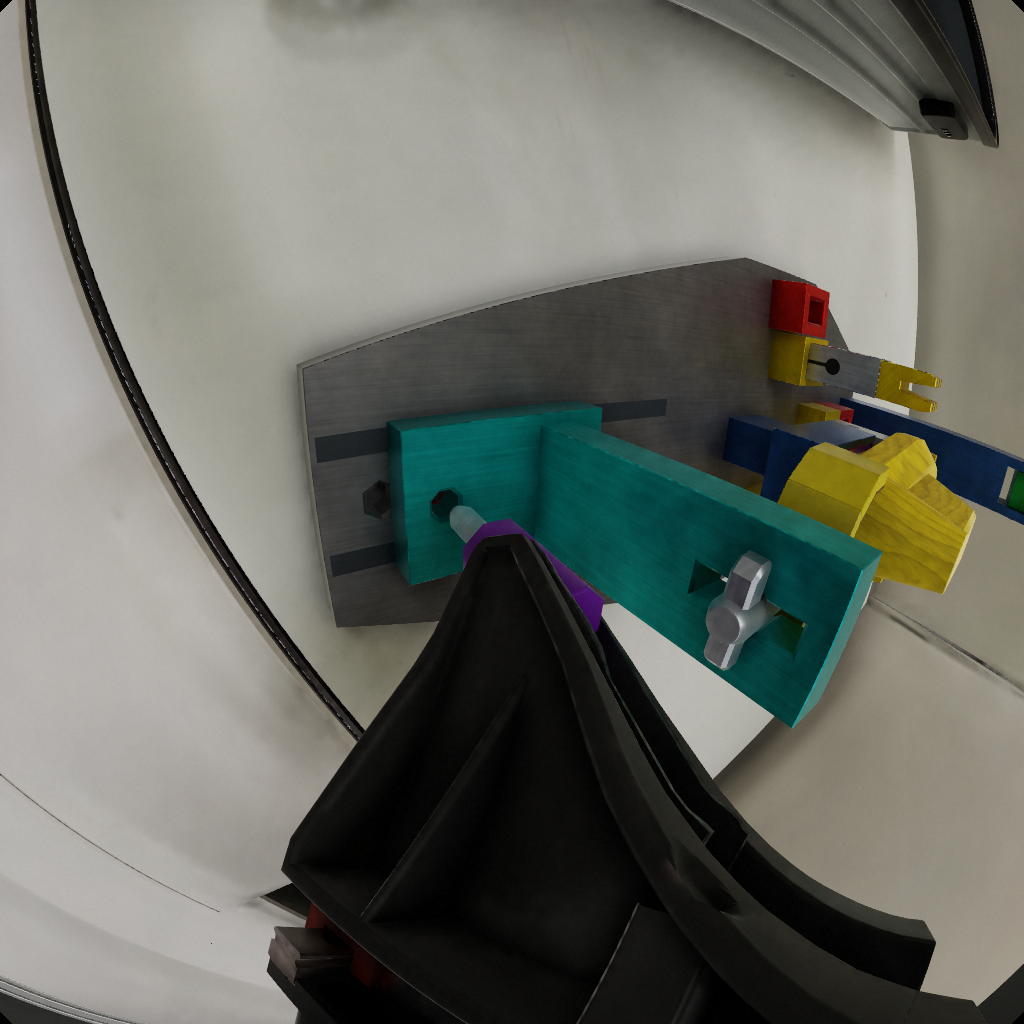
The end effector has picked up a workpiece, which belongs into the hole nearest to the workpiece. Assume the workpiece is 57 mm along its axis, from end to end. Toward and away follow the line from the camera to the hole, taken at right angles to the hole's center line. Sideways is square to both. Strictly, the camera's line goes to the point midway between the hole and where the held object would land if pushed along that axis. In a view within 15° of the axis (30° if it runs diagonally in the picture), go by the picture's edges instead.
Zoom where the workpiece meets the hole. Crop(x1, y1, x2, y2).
crop(410, 450, 530, 570)
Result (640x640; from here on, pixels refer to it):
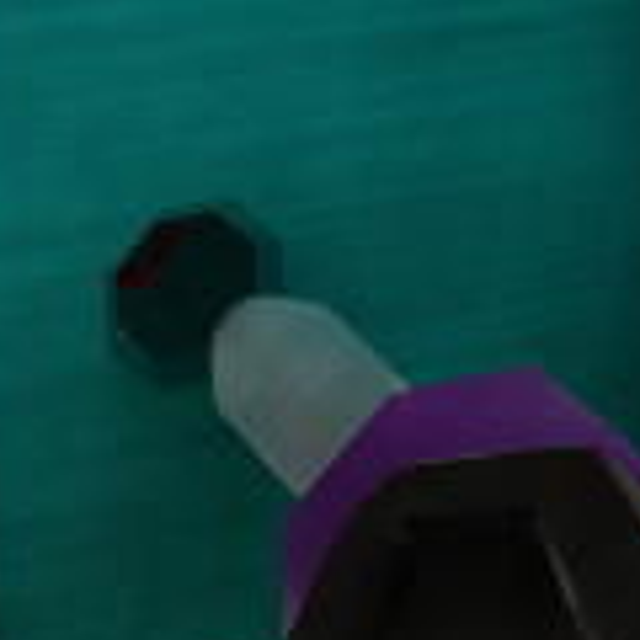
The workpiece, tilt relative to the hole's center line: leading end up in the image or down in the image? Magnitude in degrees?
up, 3 deg
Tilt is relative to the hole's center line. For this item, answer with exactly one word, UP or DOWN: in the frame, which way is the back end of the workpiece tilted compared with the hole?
DOWN
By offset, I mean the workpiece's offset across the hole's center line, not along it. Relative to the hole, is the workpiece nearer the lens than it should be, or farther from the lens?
Nearer
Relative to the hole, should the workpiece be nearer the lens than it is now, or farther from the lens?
Farther
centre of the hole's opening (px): (195, 294)
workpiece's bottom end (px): (252, 338)
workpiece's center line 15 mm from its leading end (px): (373, 461)
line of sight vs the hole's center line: 33 deg
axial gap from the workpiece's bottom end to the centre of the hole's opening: 0.0123 m
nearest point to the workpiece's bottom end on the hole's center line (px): (288, 372)
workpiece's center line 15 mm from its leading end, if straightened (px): (383, 447)
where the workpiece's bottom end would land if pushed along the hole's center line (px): (161, 261)
